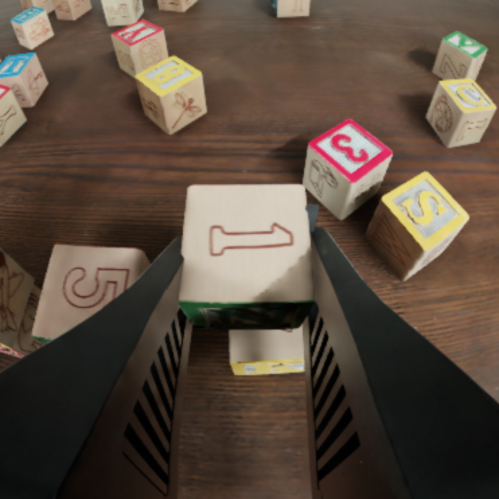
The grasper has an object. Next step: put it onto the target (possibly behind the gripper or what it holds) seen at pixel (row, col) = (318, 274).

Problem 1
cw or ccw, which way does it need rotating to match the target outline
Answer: ccw
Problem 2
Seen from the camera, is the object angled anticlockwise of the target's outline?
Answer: No
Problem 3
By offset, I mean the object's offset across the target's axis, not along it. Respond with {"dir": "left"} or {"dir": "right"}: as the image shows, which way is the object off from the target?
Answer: {"dir": "left"}
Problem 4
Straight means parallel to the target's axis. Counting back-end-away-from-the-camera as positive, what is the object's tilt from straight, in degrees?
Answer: -4.0 degrees
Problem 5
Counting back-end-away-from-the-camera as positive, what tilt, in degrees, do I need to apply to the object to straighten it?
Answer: 4.0 degrees
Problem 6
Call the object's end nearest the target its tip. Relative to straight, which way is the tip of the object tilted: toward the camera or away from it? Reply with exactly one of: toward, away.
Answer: away
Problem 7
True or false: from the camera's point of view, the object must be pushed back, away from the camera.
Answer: False
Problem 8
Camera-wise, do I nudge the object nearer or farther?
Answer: nearer
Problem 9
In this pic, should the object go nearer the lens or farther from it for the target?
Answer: Nearer
